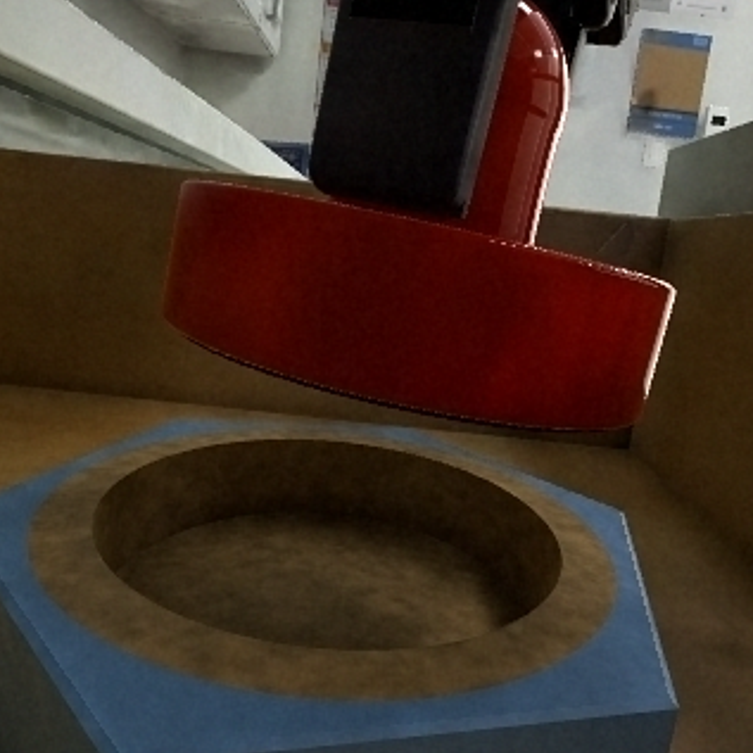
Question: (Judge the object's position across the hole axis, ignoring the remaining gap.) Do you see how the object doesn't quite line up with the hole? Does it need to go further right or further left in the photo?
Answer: It needs to go further left.
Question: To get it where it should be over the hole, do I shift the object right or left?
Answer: left
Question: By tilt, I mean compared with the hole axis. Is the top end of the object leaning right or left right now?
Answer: Right
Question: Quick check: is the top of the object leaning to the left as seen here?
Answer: No.
